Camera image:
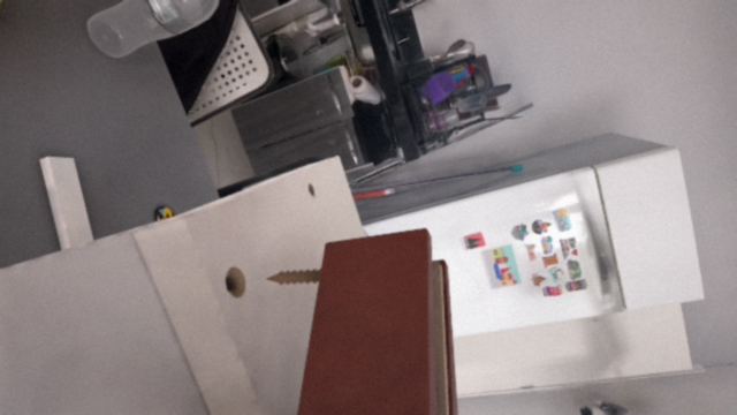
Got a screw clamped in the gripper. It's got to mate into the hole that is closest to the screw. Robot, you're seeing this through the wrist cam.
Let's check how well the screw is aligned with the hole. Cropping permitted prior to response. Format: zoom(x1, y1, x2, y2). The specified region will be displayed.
zoom(210, 210, 340, 340)
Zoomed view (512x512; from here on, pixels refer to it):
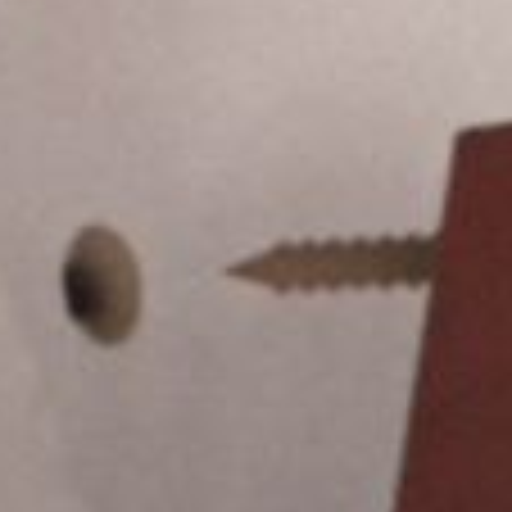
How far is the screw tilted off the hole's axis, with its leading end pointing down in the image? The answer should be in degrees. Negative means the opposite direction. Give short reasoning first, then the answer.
Leading end at [219, 271]
10 mm back along its center line: [358, 263]
If it were straight, that would be at [356, 240]
The difference has a component of 23.3 px down in the image
At about 16.3 px/mm, that's 23.3 / 16.3 = 1.4 mm
Its rear end leans asin(1.4 / 10) = 8° that way, so its leading end points up in the image
So: -8
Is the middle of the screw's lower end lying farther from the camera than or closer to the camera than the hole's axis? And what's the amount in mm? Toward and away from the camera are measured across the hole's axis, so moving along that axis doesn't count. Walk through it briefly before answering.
Leading end at [219, 271], hole at [103, 285]
Gap along the axis ≈ 5.8 mm
Pushed straight in, it lands at [143, 288]
Its miss has a component of 37.9 px farther from the camera
Scale that way ≈ 9.86 px/mm
Offset = 37.9 / 9.86 = 3.8 mm
So: 3.8 mm farther
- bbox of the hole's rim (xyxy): [69, 233, 136, 337]
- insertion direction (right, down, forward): [-0.92, 0.24, 0.29]
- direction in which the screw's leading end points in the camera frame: [-0.94, 0.10, 0.32]
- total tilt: 8°
